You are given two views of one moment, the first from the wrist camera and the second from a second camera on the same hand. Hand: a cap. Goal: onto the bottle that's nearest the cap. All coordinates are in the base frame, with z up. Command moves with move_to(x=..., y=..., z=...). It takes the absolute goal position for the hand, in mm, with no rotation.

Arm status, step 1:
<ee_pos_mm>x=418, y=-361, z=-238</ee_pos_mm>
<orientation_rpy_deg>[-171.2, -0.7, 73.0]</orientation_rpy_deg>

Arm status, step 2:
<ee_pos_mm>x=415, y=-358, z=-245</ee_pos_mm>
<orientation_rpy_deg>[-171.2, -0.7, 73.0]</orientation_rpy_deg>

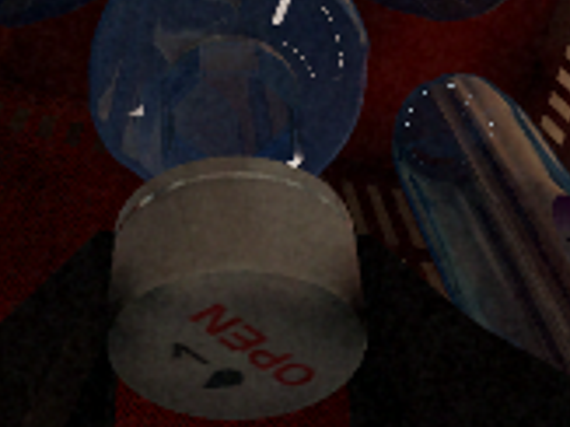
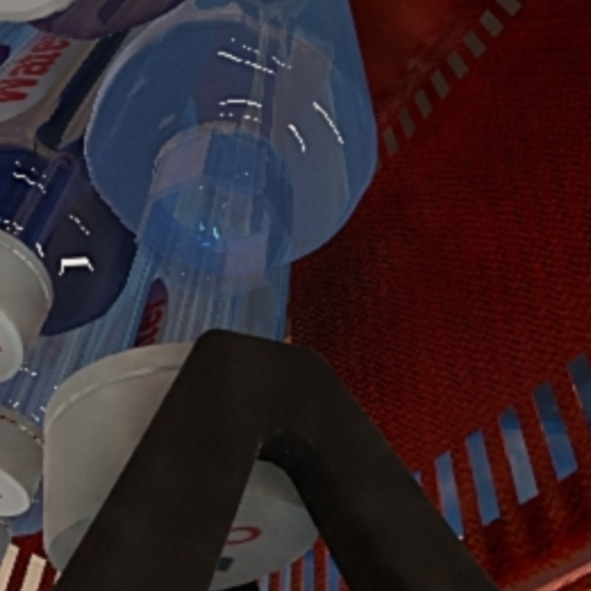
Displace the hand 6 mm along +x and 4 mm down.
move_to(x=421, y=-358, z=-249)

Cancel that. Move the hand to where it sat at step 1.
move_to(x=418, y=-361, z=-238)

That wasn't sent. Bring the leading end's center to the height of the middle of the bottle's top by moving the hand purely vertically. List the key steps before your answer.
Now at x=415, y=-358, z=-245
Move by x=0, y=0, z=-37
x: 415 + 0 = 415
y: -358 + 0 = -358
z: -245 - 37 = -282
=> move_to(x=415, y=-358, z=-282)
